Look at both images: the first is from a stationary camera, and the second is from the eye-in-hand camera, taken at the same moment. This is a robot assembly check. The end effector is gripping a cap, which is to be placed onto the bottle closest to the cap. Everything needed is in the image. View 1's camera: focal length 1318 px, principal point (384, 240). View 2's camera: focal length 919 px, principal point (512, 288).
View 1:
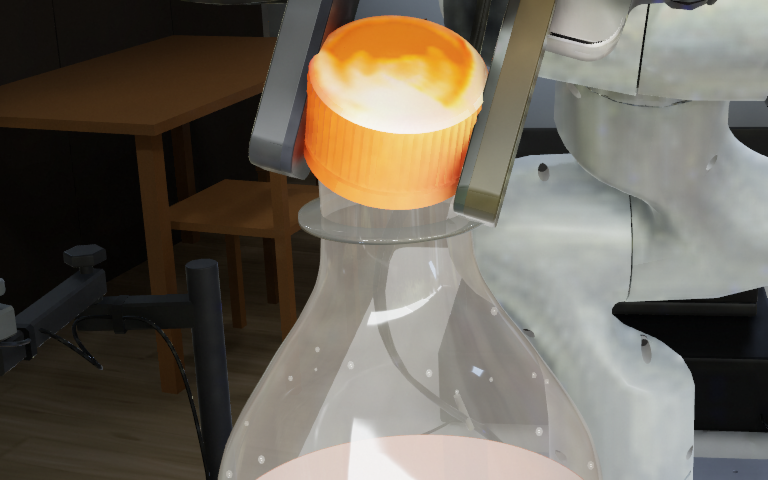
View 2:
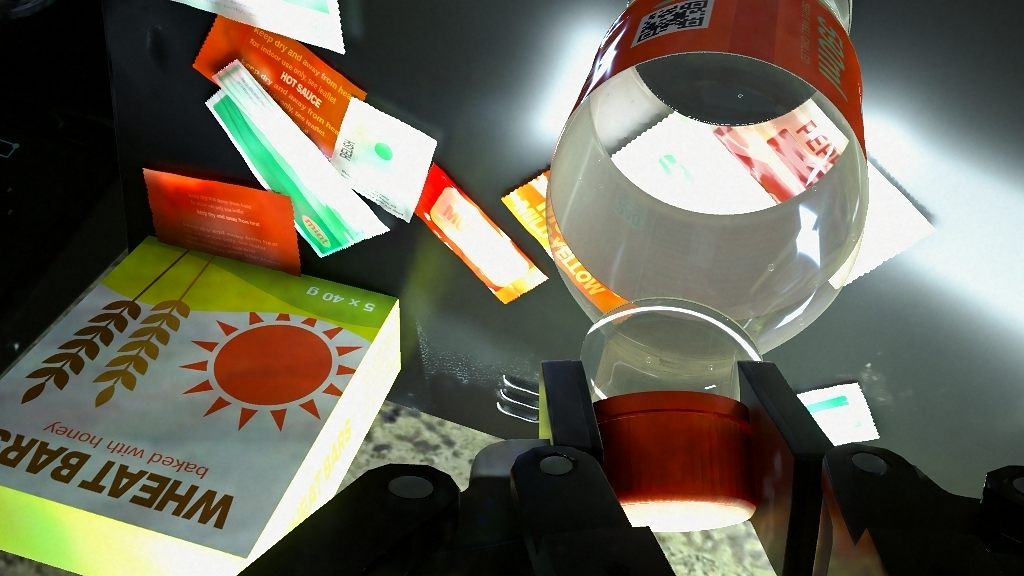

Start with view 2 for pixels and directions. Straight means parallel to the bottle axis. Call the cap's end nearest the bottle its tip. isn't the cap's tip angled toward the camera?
yes

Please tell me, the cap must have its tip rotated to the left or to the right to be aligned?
To the right.

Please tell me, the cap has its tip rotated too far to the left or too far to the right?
Too far to the left.
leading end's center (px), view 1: (391, 146)
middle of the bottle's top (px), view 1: (395, 206)
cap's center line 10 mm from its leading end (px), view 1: (396, 100)
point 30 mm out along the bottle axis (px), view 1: (386, 28)
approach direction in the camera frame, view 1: [0.05, 0.95, 0.30]
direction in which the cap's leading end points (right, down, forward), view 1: [-0.08, 0.68, 0.73]
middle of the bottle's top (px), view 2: (669, 375)
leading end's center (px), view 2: (661, 417)
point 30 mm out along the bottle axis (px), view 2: (646, 505)
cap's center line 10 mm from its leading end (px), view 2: (664, 476)
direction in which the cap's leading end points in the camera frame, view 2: [0.02, -0.91, 0.42]
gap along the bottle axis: 10 mm
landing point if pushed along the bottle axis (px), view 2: (668, 376)
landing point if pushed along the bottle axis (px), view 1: (394, 206)

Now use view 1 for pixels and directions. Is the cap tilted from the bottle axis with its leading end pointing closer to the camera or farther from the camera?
farther
